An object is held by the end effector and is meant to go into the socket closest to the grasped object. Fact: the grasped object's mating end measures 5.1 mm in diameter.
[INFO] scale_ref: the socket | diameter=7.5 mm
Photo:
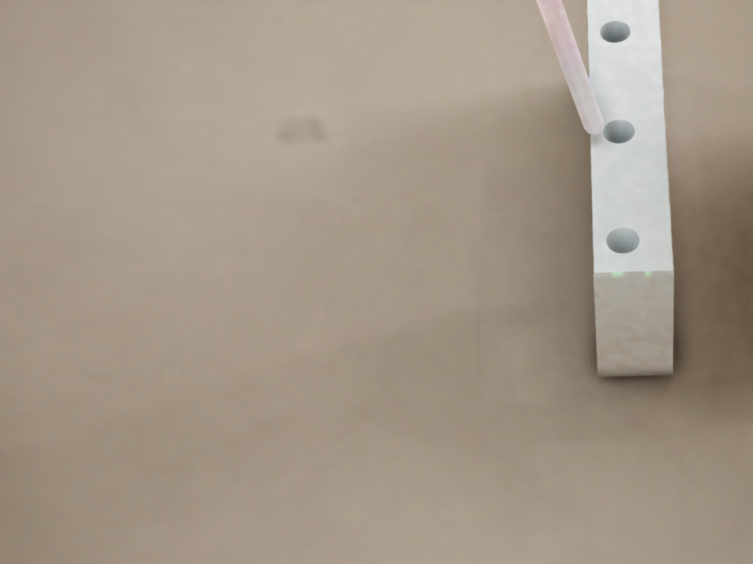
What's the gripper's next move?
Tilt the object's back end 13 degrees right and 6 degrees closer to the camera, pivoting on its leading end. Move the object 5.4 mm right and 1.0 mm farther from the camera. Then slide it straight in.
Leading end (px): (595, 130)
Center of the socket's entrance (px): (618, 131)
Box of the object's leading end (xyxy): [586, 123, 605, 137]
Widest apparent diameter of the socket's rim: 32 px
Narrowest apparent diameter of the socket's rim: 23 px
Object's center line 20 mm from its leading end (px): (573, 68)
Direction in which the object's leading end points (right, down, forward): [0.33, 0.66, 0.68]
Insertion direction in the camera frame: [0.12, 0.61, 0.79]
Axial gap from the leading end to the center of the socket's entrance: 1.8 mm
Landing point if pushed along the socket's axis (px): (596, 135)
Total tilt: 14 degrees
